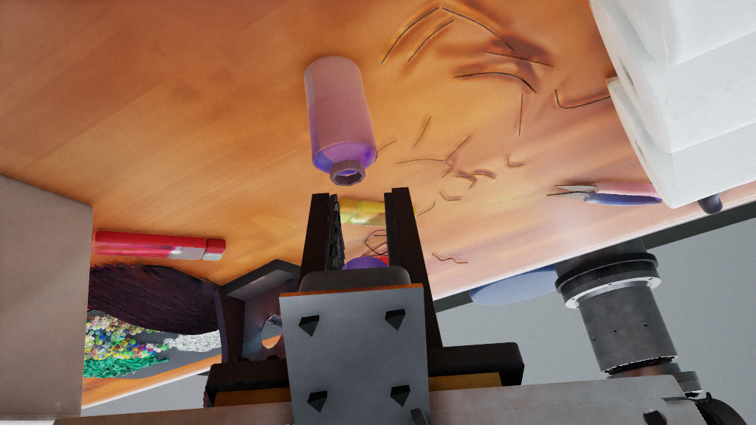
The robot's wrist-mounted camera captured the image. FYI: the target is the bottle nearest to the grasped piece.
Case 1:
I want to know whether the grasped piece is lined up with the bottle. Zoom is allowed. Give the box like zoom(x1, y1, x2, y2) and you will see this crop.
zoom(270, 120, 460, 310)
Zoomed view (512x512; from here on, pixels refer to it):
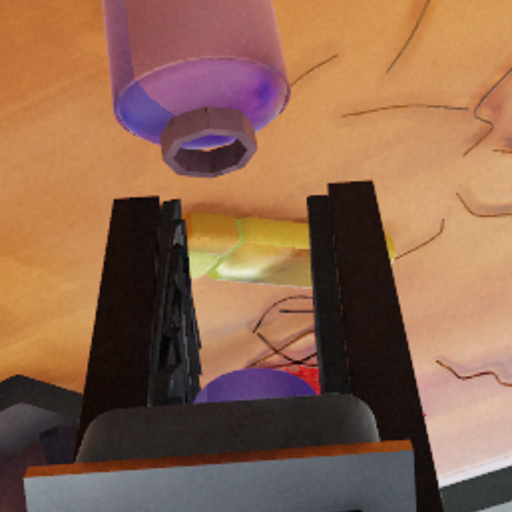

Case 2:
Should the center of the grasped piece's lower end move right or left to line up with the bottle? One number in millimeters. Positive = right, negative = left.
-1.1

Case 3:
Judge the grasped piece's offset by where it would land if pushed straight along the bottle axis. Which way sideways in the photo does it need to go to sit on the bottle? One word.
left

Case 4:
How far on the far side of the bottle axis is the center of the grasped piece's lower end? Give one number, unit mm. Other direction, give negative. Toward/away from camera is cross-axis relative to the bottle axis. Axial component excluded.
8.1

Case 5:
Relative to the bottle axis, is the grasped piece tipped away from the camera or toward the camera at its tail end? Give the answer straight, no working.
Toward

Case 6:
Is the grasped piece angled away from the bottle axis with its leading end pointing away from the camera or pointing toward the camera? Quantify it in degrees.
Away, 27°
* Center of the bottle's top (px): (210, 154)
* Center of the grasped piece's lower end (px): (256, 408)
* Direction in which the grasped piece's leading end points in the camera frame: [-0.04, -0.59, 0.80]

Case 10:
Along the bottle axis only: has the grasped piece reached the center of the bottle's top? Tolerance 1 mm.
No
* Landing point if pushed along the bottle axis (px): (222, 181)
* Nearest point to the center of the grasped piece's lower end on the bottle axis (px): (245, 388)
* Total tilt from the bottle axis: 27°
